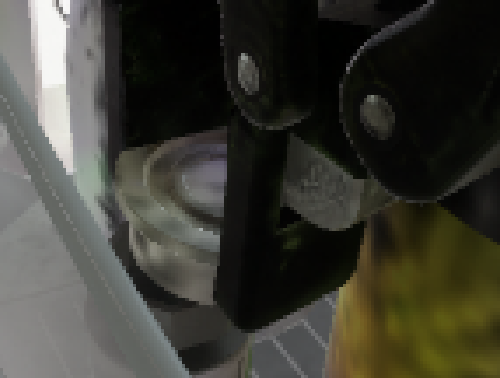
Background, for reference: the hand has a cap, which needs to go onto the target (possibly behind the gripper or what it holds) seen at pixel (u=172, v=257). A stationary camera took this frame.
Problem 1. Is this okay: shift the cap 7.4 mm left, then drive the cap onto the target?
Not yet. Swing the cap's back end 7° left and 3° to the near side, pivoting on its leading end. Then make that move, and slide it straight on.
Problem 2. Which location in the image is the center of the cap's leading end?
x=220, y=246
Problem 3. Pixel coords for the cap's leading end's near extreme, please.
x=221, y=309
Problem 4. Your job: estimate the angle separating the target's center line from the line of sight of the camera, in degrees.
46°
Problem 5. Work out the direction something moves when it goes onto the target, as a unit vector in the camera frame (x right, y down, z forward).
[-0.02, 0.91, 0.42]
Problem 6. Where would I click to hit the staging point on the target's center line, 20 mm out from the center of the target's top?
x=173, y=157
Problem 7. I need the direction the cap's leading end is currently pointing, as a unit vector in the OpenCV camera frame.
[-0.15, 0.92, 0.37]
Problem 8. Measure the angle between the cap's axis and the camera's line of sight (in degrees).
51°
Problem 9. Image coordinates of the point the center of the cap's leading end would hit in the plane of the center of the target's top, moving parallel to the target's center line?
x=219, y=255
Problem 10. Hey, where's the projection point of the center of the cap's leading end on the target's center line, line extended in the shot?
x=172, y=248
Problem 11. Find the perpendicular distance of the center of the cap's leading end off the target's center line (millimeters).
7.4 mm
